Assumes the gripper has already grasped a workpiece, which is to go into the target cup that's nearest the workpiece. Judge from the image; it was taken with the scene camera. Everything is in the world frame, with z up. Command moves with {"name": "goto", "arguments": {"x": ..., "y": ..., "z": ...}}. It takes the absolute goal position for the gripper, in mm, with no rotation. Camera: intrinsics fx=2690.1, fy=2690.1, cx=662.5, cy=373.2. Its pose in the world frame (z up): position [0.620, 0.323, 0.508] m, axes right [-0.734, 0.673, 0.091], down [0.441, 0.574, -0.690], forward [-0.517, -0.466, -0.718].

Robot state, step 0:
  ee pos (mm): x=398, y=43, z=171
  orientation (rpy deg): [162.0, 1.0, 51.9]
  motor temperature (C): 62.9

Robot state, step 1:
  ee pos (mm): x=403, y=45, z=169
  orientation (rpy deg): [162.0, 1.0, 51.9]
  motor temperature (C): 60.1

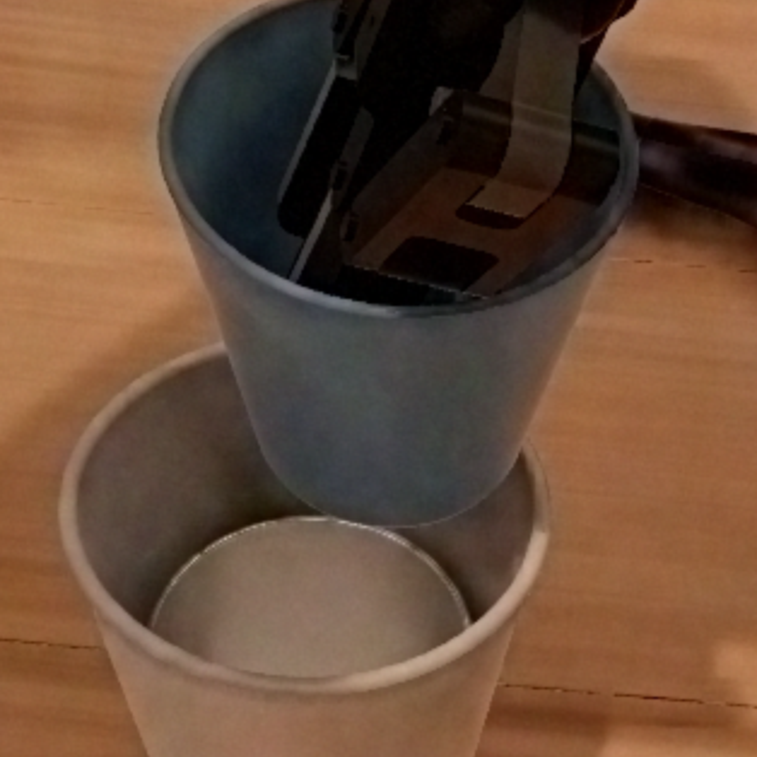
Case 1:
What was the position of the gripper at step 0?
x=398, y=43, z=171
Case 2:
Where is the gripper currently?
x=403, y=45, z=169
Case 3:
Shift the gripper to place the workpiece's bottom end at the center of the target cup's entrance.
{"name": "goto", "arguments": {"x": 423, "y": 45, "z": 162}}
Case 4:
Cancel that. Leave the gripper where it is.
{"name": "goto", "arguments": {"x": 403, "y": 45, "z": 169}}
